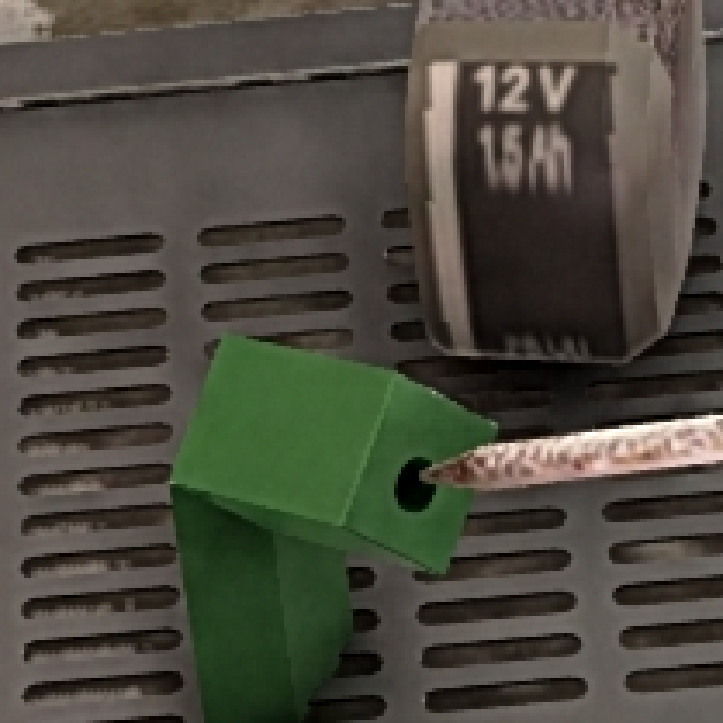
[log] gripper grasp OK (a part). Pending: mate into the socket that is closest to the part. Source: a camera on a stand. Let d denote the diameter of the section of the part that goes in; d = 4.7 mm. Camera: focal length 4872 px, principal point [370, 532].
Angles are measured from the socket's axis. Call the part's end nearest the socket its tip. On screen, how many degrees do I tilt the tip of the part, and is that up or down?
16°, up
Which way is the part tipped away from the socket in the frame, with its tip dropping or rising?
dropping
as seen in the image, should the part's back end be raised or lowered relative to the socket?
it should be lowered.
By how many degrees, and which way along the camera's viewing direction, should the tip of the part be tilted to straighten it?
3° away from the camera
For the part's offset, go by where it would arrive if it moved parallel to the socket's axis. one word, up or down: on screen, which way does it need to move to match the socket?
down
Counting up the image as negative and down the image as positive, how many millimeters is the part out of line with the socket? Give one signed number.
-1.1 mm
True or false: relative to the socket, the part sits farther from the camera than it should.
False
